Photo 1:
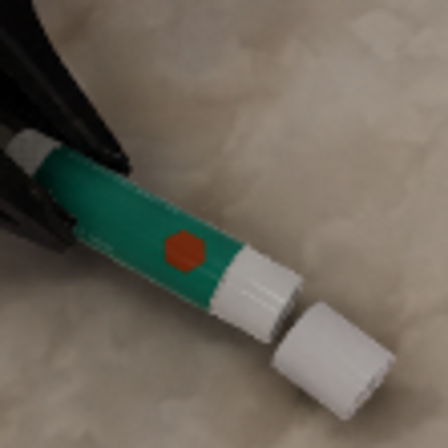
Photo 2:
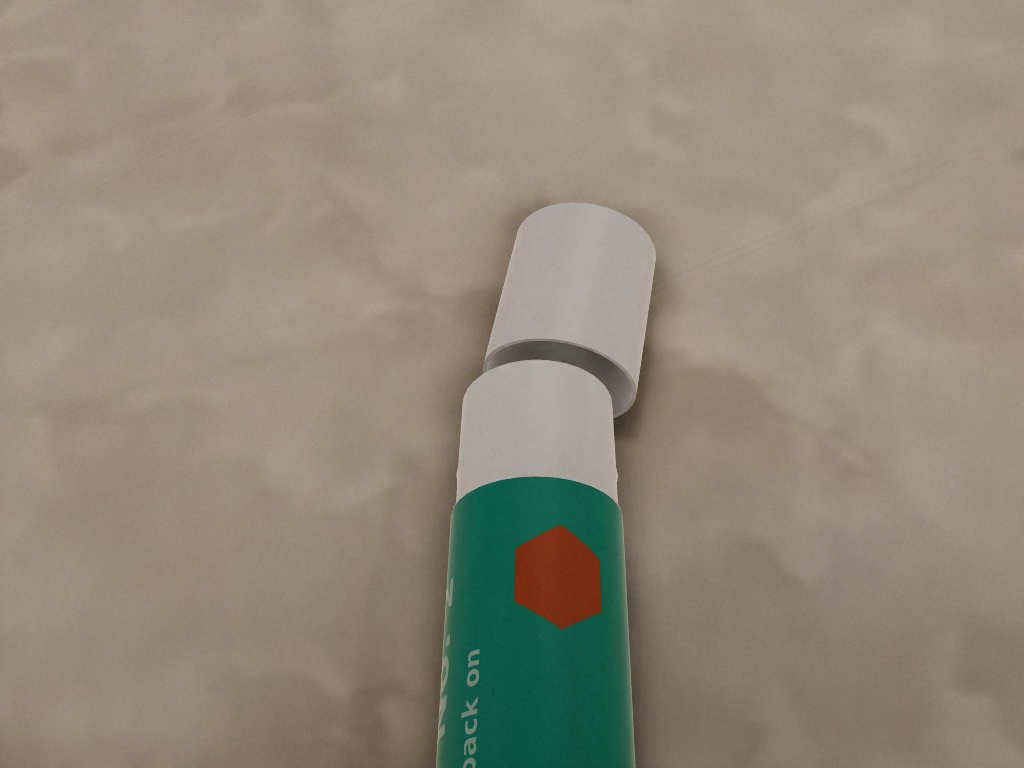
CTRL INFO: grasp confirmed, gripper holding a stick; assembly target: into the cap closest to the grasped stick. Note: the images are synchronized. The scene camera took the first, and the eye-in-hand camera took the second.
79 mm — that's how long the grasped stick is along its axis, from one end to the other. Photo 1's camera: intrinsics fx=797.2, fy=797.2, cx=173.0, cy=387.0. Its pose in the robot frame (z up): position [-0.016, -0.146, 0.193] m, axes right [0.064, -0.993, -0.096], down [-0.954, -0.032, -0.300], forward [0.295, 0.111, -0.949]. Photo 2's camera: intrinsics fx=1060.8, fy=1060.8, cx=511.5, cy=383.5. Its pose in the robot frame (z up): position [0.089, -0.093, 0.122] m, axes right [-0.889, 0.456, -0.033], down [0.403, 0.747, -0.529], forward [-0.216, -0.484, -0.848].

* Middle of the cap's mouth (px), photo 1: (297, 334)
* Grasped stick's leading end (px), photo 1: (286, 311)
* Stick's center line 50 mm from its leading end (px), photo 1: (112, 215)
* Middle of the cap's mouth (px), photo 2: (558, 383)
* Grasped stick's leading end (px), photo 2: (537, 403)
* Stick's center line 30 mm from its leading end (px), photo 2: (536, 641)
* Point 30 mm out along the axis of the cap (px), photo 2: (513, 612)
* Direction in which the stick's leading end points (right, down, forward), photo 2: [0.02, -0.80, 0.60]
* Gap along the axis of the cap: 5.2 mm
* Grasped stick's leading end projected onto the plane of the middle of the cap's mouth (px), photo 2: (544, 368)
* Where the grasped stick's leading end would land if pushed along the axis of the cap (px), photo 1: (303, 324)
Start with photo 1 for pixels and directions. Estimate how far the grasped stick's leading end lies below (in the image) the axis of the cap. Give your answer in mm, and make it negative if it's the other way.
-2.7
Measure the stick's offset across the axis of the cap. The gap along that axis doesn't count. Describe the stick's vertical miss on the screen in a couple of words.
Too far up
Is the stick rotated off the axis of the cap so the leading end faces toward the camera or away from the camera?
Away
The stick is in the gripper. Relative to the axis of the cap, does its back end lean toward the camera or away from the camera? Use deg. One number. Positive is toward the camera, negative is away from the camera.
+8
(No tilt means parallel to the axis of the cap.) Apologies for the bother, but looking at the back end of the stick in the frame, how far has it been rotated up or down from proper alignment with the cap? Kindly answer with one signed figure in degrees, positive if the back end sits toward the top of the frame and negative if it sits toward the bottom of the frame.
-8°
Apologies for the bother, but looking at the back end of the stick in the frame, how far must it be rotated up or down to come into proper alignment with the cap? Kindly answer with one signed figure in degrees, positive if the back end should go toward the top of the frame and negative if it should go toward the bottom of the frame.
+8°
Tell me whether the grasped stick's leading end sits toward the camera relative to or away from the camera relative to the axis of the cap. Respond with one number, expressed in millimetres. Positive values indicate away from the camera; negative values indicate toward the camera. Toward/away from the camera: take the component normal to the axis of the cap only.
-2.4
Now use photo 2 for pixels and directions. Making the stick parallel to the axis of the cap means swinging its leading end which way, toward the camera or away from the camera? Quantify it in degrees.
Toward, 6°
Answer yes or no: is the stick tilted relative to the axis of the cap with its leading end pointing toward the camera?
No
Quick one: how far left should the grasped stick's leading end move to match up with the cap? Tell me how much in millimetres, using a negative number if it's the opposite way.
-2.1
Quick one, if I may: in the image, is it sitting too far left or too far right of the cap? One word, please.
left
